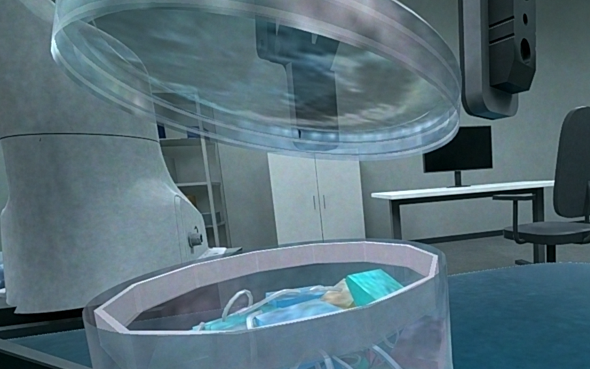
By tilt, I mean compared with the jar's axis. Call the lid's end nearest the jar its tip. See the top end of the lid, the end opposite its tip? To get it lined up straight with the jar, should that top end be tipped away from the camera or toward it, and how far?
Toward the camera, 6 degrees.

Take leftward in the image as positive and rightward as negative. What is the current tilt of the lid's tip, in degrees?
10°

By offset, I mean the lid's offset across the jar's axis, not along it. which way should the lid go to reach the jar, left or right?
left

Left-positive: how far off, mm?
-4.4 mm
